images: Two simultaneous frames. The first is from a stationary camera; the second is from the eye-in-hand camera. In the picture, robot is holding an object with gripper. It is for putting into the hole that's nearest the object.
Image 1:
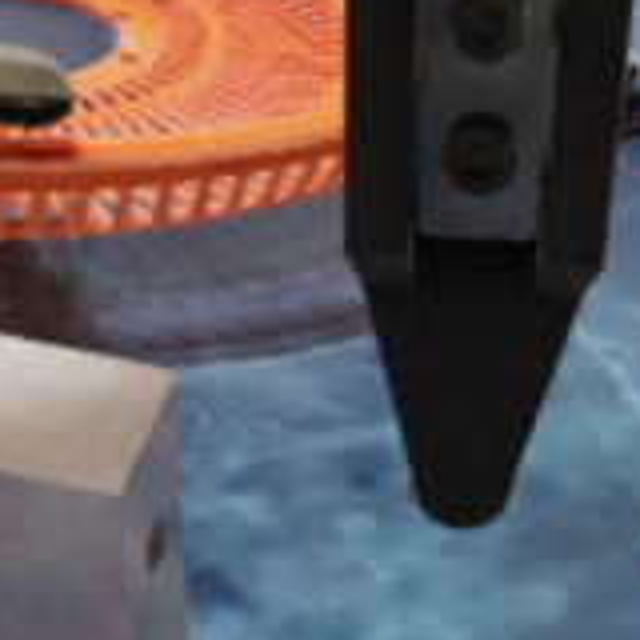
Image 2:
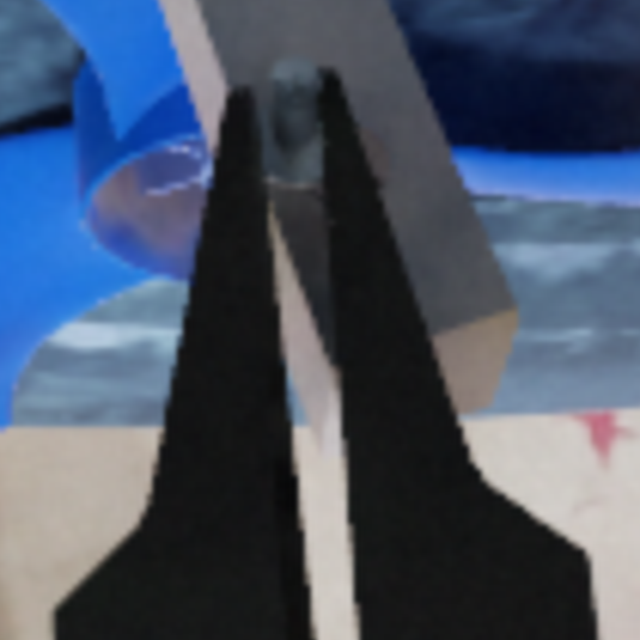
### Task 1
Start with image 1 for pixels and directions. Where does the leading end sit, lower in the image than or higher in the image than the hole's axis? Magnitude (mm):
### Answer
10.6 mm higher
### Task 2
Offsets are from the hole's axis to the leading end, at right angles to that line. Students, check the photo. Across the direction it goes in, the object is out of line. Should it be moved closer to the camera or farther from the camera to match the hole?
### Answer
Farther
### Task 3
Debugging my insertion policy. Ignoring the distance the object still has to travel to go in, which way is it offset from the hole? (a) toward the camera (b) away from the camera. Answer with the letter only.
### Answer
a
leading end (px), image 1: [403, 475]
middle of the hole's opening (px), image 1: [158, 538]
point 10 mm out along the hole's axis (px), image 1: [259, 559]
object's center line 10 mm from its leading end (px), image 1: [505, 499]
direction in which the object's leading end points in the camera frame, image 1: [-0.97, -0.23, 0.02]
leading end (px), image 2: [293, 155]
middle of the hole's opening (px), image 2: [346, 163]
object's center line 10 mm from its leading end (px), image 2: [296, 82]
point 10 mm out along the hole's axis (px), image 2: [351, 106]
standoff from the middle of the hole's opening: 21.9 mm
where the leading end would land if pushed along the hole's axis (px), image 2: [290, 277]
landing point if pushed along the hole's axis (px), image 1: [180, 429]
